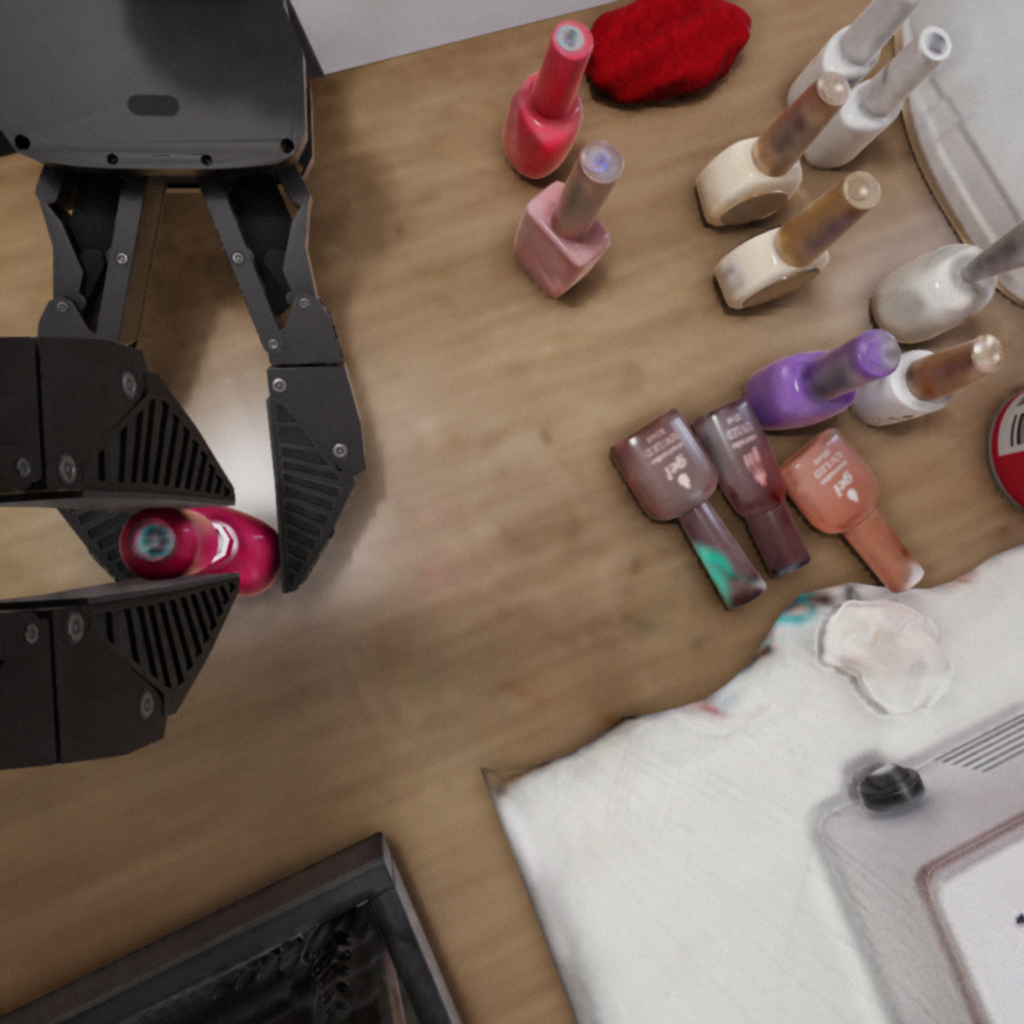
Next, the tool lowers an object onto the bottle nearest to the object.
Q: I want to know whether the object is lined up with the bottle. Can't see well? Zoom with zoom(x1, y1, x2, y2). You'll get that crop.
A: zoom(100, 470, 260, 630)
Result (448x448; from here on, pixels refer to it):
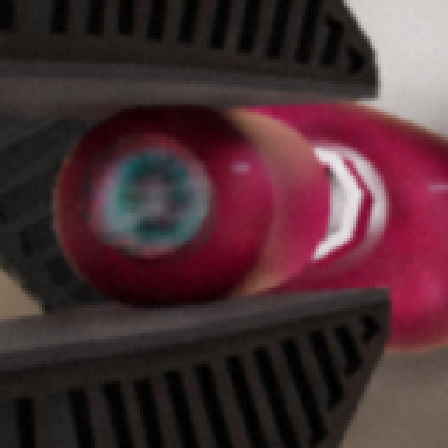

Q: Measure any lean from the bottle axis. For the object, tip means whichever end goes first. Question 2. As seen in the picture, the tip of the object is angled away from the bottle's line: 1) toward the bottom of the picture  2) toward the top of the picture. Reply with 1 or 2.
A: 2

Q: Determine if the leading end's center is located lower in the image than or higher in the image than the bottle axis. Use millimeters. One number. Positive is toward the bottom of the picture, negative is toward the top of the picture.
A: 2

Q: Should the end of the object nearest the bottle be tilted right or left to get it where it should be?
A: right

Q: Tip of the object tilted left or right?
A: Left
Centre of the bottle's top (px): [298, 202]
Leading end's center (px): [235, 202]
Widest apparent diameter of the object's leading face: 197 px
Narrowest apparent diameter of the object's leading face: 184 px
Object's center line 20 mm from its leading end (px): [195, 205]
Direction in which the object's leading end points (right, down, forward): [-0.21, 0.03, 0.98]
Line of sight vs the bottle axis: 11°
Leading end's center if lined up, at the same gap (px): [233, 179]
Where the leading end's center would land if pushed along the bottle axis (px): [300, 223]
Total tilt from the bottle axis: 5°
